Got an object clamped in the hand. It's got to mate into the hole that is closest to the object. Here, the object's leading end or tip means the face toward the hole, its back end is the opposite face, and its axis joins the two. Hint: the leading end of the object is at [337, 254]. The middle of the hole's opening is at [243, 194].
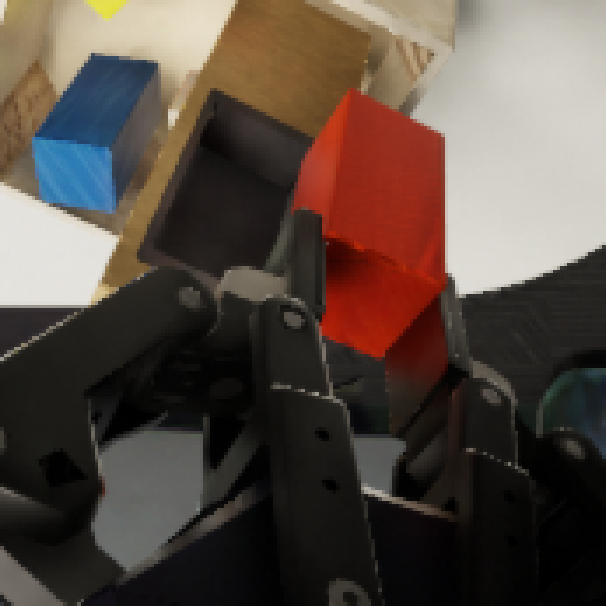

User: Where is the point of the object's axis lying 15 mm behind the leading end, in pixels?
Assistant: [366, 215]
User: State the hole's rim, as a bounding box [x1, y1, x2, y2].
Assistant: [151, 101, 317, 305]
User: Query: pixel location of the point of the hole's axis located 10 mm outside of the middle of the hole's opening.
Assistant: [259, 167]
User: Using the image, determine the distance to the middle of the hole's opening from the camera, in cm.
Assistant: 22.0 cm
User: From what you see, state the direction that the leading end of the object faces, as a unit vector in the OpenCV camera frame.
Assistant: [-0.49, 0.66, 0.57]
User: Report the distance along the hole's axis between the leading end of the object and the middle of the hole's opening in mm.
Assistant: 3 mm
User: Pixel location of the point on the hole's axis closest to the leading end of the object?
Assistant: [247, 187]
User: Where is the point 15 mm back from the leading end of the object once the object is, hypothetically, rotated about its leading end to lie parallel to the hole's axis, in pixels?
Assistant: [365, 216]
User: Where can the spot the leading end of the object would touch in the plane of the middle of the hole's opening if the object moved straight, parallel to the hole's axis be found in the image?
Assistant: [332, 261]
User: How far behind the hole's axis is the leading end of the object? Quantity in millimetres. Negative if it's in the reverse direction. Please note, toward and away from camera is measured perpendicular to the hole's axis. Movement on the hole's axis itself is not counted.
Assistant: -3
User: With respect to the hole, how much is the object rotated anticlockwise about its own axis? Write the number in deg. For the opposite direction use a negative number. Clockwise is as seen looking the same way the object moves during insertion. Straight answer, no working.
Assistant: 2
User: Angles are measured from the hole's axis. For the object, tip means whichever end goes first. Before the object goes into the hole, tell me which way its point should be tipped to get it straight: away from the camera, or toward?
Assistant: Away
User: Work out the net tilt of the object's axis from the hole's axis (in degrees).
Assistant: 3°
